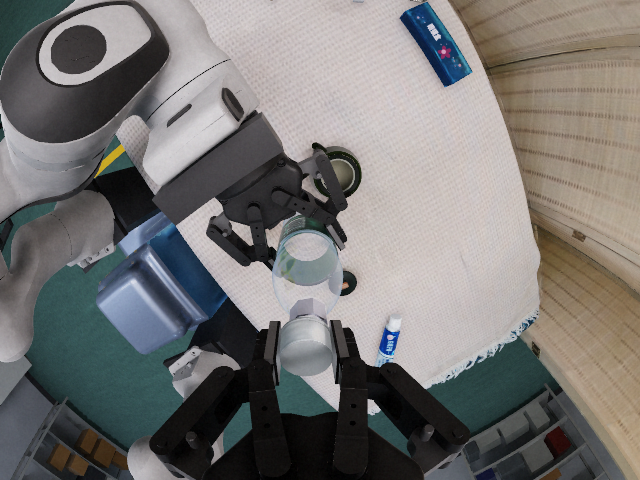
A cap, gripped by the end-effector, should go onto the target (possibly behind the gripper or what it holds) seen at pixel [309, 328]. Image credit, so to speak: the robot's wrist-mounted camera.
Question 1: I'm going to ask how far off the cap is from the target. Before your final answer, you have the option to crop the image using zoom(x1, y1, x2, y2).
zoom(260, 280, 360, 380)
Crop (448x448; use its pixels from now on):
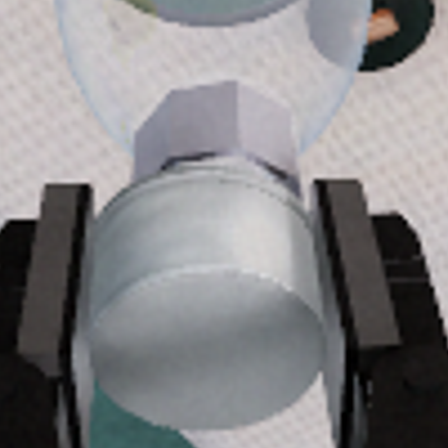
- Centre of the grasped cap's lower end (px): (203, 254)
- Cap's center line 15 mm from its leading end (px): (206, 325)
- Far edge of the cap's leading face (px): (206, 335)
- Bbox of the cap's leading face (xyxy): [86, 162, 319, 335]
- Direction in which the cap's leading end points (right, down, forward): [-0.06, -0.37, 0.93]
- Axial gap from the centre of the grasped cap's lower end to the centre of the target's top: 6.5 mm
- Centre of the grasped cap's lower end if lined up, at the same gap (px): (221, 246)
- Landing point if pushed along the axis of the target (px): (203, 226)

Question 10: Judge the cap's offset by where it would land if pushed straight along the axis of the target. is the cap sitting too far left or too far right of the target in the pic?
too far left

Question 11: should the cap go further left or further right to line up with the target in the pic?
further right

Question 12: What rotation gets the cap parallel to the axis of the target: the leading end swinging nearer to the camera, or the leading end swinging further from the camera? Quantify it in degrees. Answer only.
0°
